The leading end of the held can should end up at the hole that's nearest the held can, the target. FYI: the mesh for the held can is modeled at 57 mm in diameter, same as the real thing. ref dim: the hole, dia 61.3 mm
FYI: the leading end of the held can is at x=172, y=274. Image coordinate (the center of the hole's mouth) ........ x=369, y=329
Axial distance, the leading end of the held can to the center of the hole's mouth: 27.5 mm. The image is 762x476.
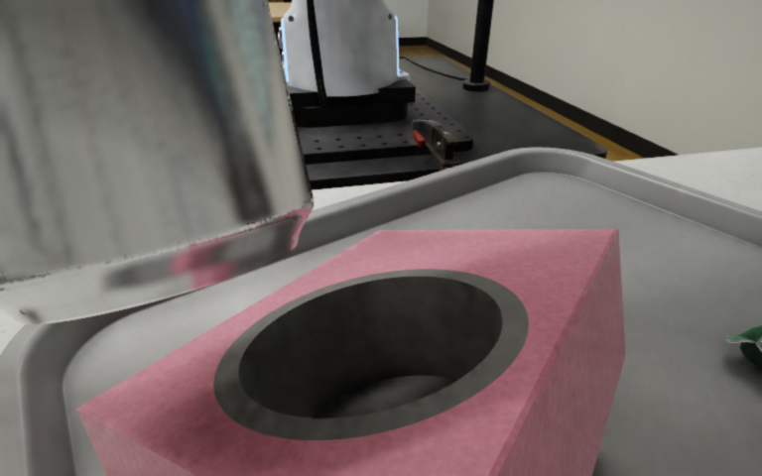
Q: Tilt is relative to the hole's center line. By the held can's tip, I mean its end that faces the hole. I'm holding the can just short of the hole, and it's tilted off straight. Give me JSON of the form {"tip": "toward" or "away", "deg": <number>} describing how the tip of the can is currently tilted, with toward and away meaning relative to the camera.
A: {"tip": "toward", "deg": 7}
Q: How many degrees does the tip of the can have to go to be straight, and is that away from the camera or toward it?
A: 7°, away from the camera
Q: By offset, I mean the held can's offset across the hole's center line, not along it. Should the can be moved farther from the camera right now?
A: Yes
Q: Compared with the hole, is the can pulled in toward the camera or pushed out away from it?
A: Pulled in
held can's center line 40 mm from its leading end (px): x=107, y=52
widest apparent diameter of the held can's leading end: 298 px
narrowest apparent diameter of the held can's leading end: 37 px
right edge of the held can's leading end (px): x=300, y=243
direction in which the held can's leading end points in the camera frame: [0.21, 0.97, 0.16]
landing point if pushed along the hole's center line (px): x=216, y=399
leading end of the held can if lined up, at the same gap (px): x=343, y=218
